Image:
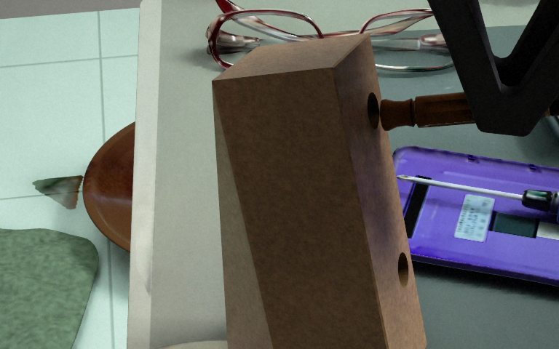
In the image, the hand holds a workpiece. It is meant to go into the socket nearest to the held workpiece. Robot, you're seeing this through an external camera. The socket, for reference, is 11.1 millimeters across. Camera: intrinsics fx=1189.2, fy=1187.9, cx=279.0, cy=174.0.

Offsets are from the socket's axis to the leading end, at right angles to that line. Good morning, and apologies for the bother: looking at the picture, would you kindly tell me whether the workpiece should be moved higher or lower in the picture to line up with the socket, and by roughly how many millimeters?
Higher, by 1.6 mm
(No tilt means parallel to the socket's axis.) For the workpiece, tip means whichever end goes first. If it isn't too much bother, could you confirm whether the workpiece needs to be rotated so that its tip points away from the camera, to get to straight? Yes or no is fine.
Yes
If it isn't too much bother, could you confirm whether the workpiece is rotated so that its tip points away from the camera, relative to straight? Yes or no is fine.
No
